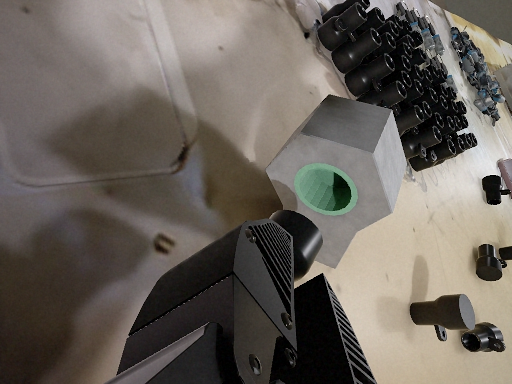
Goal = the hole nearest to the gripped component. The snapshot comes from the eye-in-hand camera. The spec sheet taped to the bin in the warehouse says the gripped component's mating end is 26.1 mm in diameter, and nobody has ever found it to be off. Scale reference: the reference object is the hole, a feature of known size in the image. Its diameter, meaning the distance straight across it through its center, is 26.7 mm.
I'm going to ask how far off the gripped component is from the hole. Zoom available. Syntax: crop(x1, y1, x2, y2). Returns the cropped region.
crop(210, 120, 370, 280)
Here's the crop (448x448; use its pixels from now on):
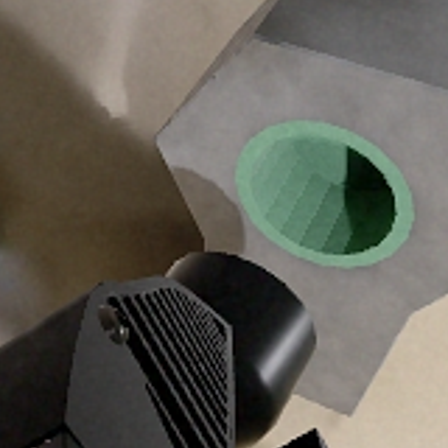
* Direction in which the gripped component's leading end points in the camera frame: [0.50, -0.59, 0.63]
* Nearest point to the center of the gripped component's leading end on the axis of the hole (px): x=257, y=316
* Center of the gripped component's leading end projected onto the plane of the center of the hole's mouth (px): x=303, y=197
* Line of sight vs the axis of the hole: 43°
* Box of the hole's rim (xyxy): [249, 135, 396, 255]
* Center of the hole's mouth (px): x=320, y=197

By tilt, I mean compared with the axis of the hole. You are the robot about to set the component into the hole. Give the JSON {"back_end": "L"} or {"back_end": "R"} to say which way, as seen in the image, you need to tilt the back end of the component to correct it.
{"back_end": "R"}

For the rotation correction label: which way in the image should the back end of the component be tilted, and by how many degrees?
Right, 3°

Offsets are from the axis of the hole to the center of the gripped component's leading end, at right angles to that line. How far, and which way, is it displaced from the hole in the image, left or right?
3 mm left

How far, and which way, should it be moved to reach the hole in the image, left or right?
3 mm right

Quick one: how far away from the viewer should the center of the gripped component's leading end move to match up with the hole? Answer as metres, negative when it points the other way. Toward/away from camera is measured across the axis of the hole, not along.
-0.002
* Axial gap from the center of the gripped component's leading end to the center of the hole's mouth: 0.031 m
